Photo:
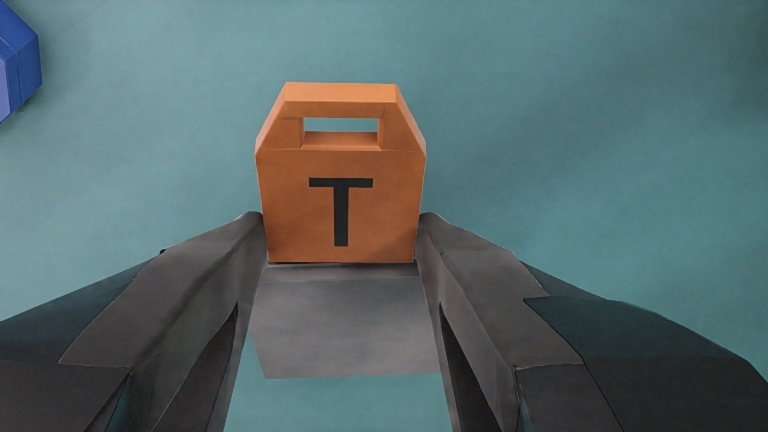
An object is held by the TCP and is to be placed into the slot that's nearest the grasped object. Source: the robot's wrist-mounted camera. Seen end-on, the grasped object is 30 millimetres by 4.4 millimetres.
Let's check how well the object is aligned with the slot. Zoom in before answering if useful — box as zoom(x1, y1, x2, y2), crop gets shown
zoom(180, 60, 510, 390)
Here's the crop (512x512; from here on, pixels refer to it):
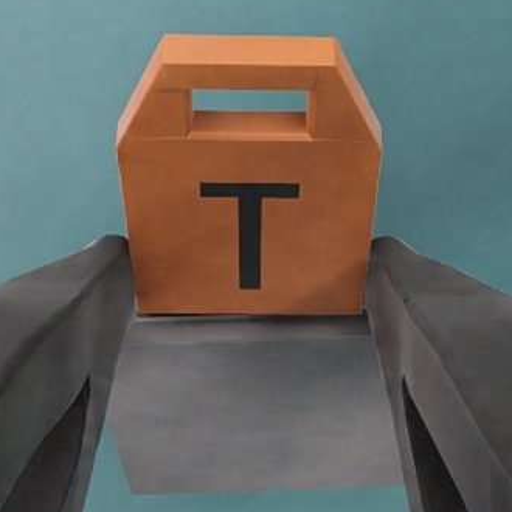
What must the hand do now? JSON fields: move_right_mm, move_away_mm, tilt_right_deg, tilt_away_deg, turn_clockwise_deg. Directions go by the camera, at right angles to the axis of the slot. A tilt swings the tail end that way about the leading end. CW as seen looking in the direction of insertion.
{"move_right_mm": 0.2, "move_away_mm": 2.4, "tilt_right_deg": -4, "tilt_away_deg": 1, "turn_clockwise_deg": 0}
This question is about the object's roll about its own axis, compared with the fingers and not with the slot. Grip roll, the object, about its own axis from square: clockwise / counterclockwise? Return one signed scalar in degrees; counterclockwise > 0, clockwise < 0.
0
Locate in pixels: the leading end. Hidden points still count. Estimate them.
(250, 301)
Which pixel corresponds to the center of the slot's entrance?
(251, 296)
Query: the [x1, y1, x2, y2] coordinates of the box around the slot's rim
[136, 275, 366, 317]
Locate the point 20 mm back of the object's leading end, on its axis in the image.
(250, 211)
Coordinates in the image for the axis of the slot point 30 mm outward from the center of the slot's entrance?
(234, 154)
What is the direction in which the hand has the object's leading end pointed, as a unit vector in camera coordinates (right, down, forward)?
[-0.04, 0.59, 0.81]
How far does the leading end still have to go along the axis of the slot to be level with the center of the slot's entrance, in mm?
2.3 mm
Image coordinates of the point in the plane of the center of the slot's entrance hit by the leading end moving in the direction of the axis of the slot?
(251, 311)
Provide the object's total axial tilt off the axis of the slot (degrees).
4
